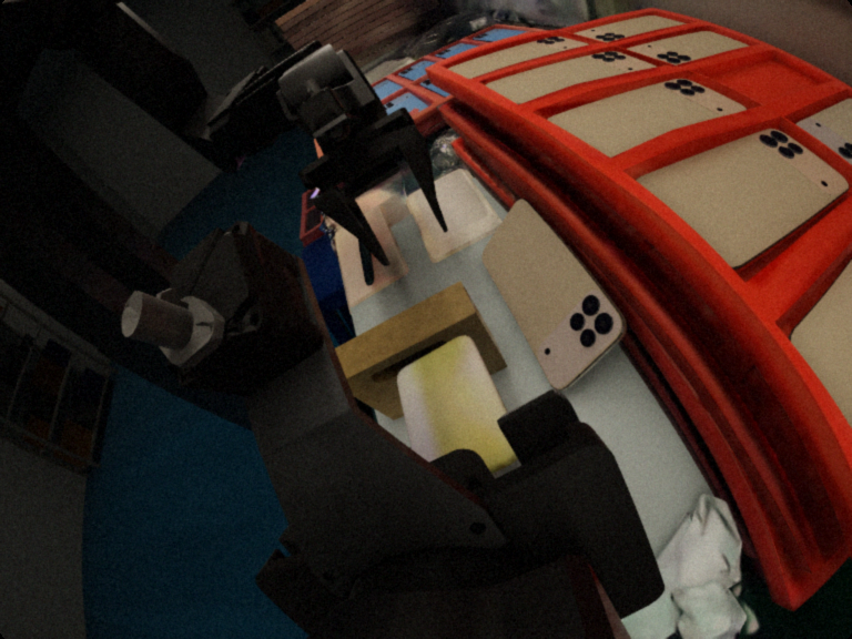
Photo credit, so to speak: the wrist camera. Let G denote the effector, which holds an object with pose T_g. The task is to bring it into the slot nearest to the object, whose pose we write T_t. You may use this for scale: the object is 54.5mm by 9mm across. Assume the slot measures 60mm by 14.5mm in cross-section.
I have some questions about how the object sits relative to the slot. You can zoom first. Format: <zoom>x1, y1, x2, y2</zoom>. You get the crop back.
<zoom>290, 230, 570, 510</zoom>
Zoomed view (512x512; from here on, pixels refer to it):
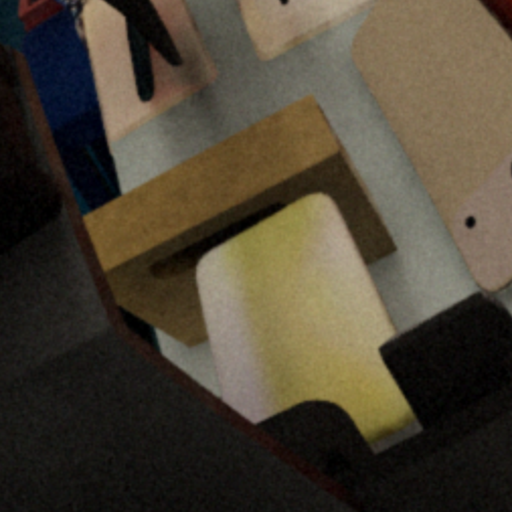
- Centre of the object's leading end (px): (260, 227)
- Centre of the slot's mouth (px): (218, 243)
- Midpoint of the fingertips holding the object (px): (319, 400)
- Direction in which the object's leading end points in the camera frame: [-0.21, -0.58, 0.79]
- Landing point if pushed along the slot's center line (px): (251, 200)
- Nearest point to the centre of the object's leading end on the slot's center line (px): (226, 269)
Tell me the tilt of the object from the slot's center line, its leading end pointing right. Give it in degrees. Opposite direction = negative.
1
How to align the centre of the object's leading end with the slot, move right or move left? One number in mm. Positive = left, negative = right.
16
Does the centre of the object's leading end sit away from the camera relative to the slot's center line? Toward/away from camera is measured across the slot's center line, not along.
No
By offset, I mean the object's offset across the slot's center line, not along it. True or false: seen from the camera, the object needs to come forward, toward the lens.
False
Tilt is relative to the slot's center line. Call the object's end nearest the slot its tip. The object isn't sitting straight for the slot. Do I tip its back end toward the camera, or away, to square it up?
Away
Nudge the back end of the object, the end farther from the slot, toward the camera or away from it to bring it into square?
Away from it
